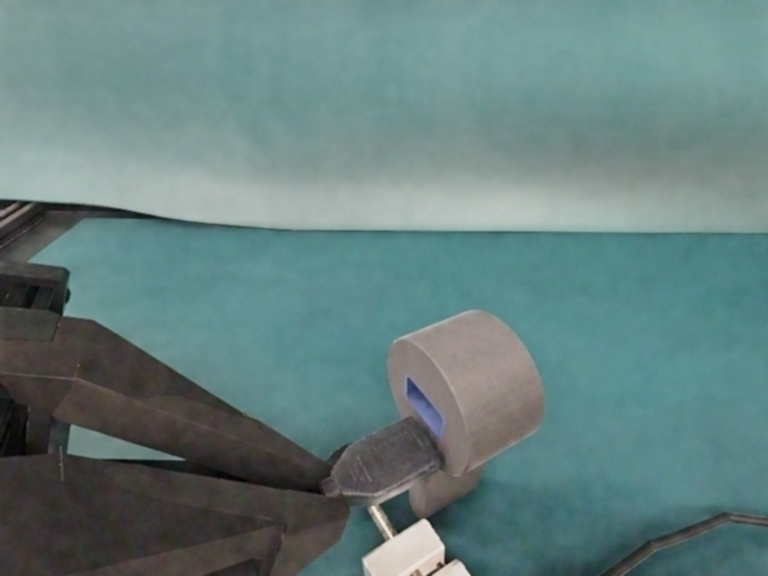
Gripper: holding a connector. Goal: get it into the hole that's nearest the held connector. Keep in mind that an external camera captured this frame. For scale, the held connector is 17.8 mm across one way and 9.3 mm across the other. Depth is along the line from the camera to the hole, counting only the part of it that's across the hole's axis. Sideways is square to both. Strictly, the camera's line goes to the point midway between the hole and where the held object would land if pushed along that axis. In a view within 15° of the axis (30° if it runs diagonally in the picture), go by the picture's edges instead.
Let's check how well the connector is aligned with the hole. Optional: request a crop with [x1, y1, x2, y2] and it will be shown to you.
[250, 336, 490, 576]
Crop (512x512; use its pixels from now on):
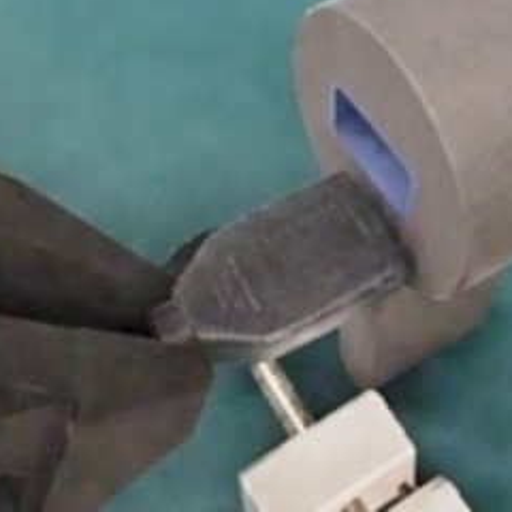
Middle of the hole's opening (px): (369, 150)
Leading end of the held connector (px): (374, 227)
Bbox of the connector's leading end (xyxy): [339, 163, 413, 293]
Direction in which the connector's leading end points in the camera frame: [0.87, -0.30, 0.40]
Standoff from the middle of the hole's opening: 2 mm
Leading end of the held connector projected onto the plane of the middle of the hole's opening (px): (386, 221)
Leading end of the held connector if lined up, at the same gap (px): (357, 156)
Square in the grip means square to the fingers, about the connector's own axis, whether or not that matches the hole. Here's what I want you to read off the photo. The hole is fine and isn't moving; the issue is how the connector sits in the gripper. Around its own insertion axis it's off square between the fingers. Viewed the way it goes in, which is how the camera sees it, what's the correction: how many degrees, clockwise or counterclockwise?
16 degrees counterclockwise
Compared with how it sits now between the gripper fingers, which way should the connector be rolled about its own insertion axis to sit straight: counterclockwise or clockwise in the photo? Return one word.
counterclockwise
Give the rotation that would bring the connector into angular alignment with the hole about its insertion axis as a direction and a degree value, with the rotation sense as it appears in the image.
anticlockwise 9 deg
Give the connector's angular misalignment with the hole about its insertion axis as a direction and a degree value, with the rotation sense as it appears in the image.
clockwise 9 deg
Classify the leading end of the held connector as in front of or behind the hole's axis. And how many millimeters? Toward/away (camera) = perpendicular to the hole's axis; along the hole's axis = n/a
Behind, 6 mm
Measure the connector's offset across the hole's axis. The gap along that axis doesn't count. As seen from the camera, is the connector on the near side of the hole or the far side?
far
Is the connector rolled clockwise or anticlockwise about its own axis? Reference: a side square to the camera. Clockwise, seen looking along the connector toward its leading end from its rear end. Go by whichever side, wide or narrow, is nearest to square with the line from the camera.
Anticlockwise
